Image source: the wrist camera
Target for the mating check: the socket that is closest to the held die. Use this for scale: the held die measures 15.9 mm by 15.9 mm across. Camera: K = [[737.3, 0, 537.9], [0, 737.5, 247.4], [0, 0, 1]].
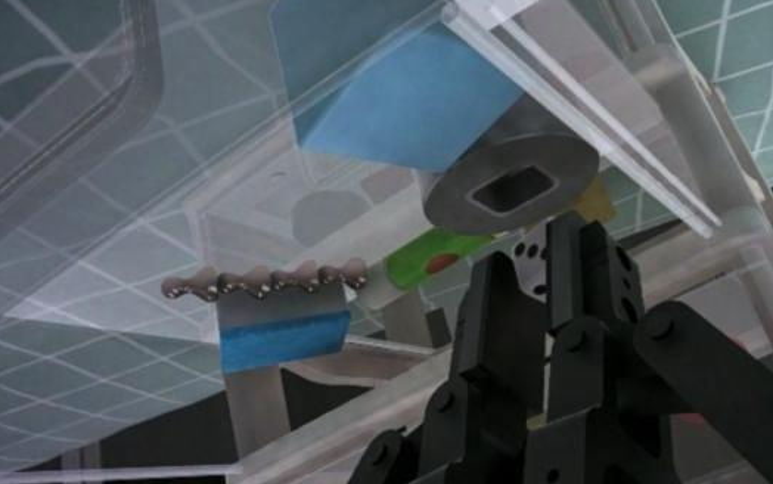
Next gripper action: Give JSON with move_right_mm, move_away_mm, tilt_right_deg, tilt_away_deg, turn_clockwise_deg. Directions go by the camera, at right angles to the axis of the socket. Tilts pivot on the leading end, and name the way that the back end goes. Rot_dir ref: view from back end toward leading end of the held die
{"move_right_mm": -4.0, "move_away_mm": 0.4, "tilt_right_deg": 3, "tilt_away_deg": 20, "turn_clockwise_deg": 13}
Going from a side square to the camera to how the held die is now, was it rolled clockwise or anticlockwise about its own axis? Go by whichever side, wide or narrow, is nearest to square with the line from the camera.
Anticlockwise
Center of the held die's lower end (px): (548, 241)
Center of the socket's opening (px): (513, 189)
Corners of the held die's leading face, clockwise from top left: (506, 247), (548, 210), (588, 235), (548, 269)
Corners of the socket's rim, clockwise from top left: (467, 195), (527, 161), (558, 184), (502, 215)
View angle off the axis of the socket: 62°
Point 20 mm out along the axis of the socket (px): (536, 254)
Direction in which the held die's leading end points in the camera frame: [-0.20, -0.71, 0.68]
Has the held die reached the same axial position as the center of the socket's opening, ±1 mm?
No
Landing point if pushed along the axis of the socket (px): (527, 184)
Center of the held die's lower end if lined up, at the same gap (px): (534, 247)
